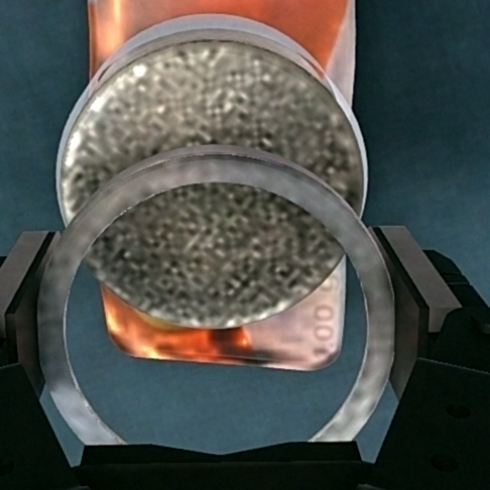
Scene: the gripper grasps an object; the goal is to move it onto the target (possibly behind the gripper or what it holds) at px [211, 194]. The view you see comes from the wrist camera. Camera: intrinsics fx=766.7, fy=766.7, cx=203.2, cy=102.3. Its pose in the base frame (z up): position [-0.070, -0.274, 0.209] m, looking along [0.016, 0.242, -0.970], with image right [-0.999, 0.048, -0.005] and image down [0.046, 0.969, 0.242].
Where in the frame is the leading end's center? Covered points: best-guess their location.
[215, 313]
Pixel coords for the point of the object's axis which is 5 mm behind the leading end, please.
[215, 324]
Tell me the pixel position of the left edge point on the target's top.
[57, 197]
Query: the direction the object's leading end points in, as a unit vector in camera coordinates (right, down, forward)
[0.00, -0.12, 0.99]
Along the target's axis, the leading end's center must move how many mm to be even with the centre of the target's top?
5 mm
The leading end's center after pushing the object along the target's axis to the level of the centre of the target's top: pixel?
[215, 299]
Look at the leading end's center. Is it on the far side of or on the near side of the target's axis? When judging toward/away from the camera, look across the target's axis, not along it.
Far side
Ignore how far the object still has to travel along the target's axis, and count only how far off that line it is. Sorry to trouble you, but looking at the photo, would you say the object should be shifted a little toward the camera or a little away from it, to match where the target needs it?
toward
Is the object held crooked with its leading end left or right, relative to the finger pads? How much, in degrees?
0.1° right
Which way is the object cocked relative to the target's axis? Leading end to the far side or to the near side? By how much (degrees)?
7.2° to the far side
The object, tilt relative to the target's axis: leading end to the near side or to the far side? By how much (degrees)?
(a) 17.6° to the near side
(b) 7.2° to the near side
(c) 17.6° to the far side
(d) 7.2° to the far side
d
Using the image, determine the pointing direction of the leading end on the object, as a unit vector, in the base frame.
[0.01, 0.13, -0.99]
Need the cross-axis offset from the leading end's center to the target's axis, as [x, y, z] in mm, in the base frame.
[-0.2, -20.9, 0.0]
